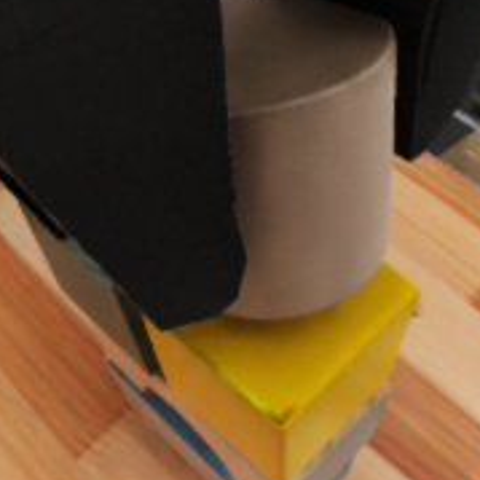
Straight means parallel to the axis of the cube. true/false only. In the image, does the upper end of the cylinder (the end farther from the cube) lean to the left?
true
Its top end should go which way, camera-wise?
Toward the camera.
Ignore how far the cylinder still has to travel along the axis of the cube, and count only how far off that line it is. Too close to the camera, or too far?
Too far.
